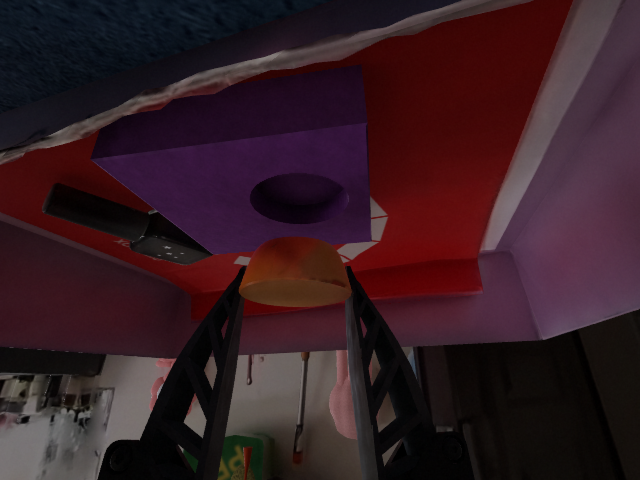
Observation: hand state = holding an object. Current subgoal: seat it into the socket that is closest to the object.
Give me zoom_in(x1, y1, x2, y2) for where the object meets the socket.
zoom_in(190, 120, 410, 340)
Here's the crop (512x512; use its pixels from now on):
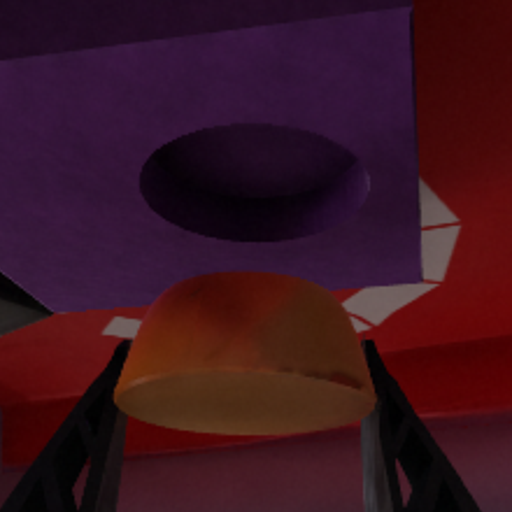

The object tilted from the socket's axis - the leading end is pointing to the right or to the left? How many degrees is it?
1 degree right

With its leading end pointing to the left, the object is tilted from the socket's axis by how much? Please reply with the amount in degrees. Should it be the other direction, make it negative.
-1

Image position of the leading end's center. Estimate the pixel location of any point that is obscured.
(249, 307)

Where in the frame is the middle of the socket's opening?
(255, 191)

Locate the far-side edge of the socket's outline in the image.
(254, 242)

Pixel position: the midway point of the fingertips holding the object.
(249, 317)

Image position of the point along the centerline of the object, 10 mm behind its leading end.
(247, 367)

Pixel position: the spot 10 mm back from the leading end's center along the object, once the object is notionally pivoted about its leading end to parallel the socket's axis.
(249, 367)

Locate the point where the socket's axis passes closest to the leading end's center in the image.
(254, 302)

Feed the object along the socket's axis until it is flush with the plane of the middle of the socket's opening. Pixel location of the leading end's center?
(250, 198)
